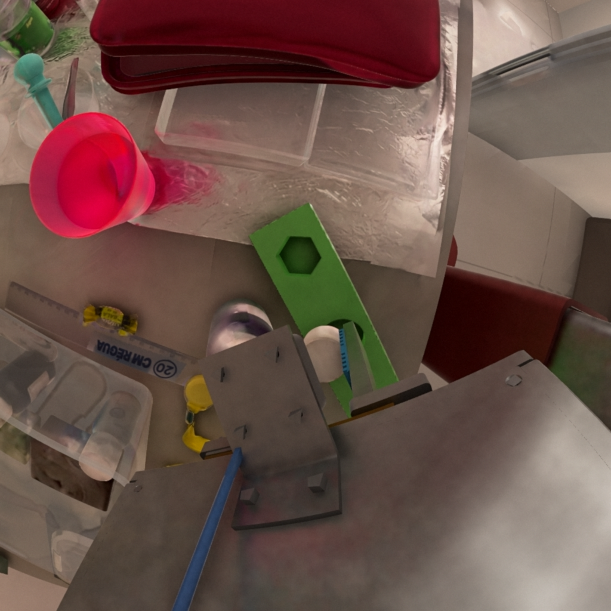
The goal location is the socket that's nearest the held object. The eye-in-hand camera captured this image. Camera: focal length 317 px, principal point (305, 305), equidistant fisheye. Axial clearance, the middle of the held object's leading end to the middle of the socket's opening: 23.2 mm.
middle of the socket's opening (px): (342, 340)
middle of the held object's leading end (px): (324, 346)
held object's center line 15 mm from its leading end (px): (323, 355)
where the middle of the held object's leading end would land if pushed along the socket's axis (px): (326, 334)
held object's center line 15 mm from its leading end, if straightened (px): (323, 356)
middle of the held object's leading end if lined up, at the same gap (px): (342, 353)
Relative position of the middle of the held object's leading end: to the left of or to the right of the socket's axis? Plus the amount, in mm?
10.6 mm left
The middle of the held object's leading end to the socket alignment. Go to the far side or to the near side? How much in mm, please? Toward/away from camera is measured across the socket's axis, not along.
3.6 mm to the far side
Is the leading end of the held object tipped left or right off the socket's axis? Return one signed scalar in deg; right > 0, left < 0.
1
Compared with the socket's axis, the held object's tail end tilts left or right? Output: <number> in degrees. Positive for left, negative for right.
1
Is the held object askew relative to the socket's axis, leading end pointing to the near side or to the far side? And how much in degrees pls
2° to the far side
